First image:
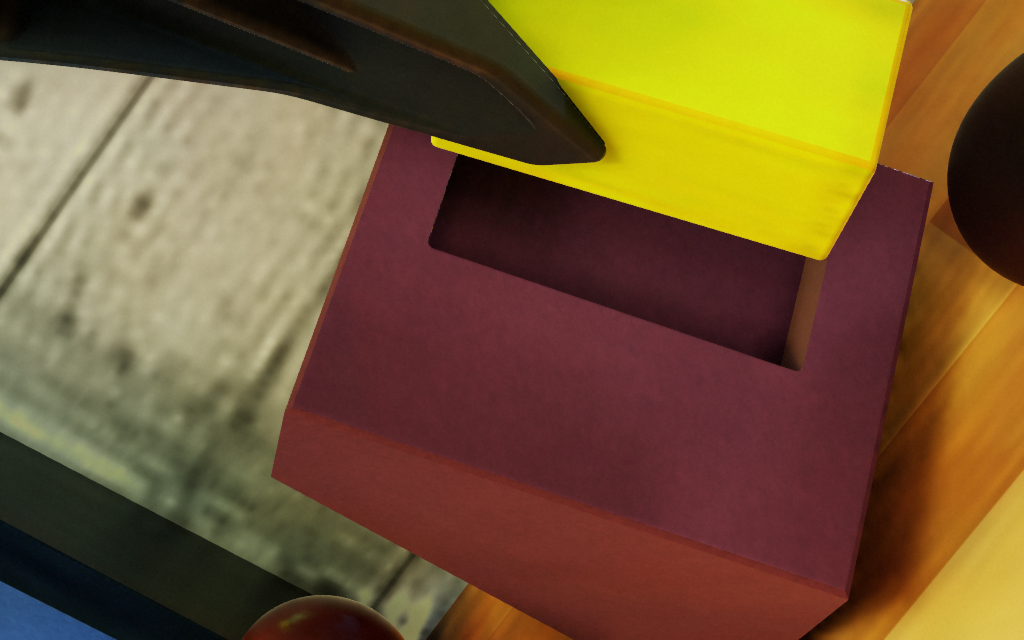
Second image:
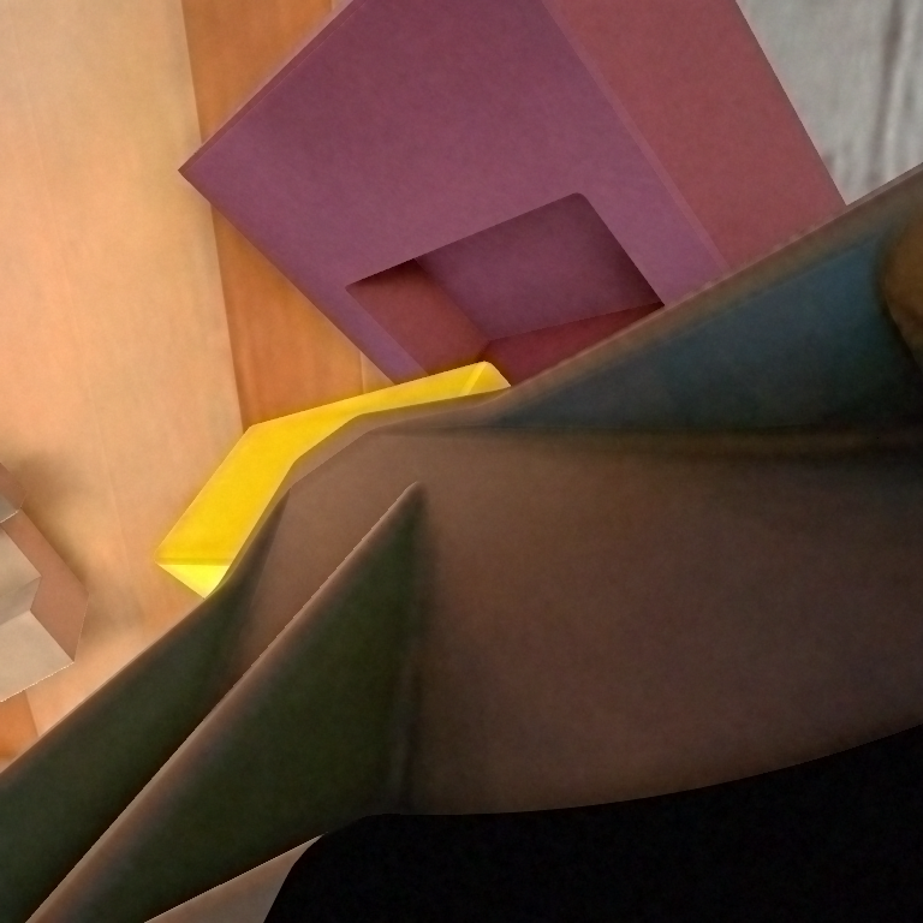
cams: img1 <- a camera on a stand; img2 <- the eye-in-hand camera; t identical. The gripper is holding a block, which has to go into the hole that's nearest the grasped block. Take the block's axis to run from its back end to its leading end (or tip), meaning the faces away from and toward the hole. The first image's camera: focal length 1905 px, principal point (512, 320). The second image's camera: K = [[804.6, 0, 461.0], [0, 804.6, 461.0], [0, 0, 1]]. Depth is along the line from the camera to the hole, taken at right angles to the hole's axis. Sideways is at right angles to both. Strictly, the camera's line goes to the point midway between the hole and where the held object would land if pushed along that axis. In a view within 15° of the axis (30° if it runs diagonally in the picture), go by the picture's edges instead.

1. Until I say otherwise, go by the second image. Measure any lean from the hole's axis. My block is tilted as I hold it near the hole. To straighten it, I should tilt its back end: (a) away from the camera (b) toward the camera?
a
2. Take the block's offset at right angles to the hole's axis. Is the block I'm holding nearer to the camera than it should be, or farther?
It's nearer than it should be.
